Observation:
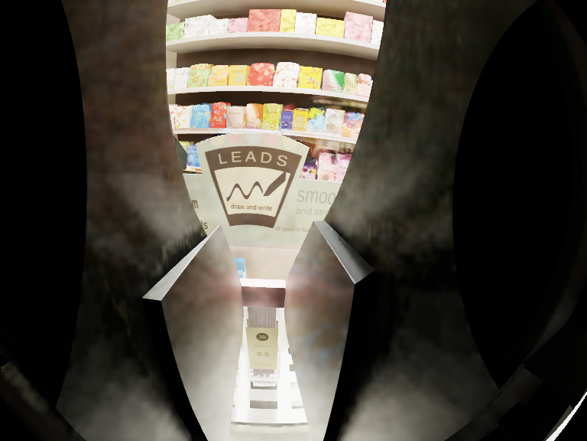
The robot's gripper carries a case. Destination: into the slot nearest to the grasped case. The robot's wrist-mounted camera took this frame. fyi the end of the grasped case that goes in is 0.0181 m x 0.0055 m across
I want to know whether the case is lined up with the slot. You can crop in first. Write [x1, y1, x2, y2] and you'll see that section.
[210, 290, 320, 400]
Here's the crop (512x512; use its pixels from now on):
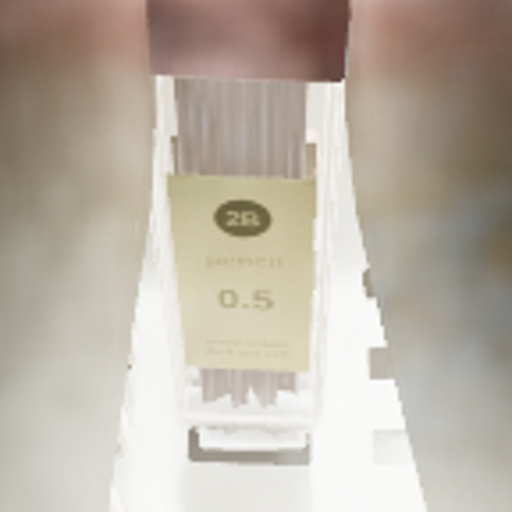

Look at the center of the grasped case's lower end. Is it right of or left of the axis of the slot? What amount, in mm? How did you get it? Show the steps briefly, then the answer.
Leading end at [250, 407], slot at [249, 446]
Gap along the axis ≈ 20.4 mm
Pushed straight in, it lands at [251, 457]
Its miss has a component of 1.9 px right
Scale that way ≈ 7.12 px/mm
Offset = 1.9 / 7.12 = 0.3 mm
Answer: 0.3 mm right

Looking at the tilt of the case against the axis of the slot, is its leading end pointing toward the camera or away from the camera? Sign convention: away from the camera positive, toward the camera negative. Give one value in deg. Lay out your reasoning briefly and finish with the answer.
Leading end at [250, 407]
50 mm back along its center line: [242, 157]
If it were straight, that would be at [248, 210]
The difference has a component of 55.8 px away from the camera
At about 8.85 px/mm, that's 55.8 / 8.85 = 6.3 mm
Its top leans asin(6.3 / 50) = 7° that way, so its leading end points toward the camera
Answer: -7

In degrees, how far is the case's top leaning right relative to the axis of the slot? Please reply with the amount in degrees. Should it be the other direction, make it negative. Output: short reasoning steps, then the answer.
Leading end at [250, 407]
50 mm back along its center line: [242, 157]
If it were straight, that would be at [248, 210]
The difference has a component of 5.2 px left
At about 10.84 px/mm, that's 5.2 / 10.84 = 0.5 mm
Its top leans asin(0.5 / 50) = 1° that way, so its leading end points right
Answer: -1
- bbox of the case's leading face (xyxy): [177, 386, 323, 427]
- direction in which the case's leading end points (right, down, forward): [-0.07, 0.92, 0.39]
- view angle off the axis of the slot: 19°
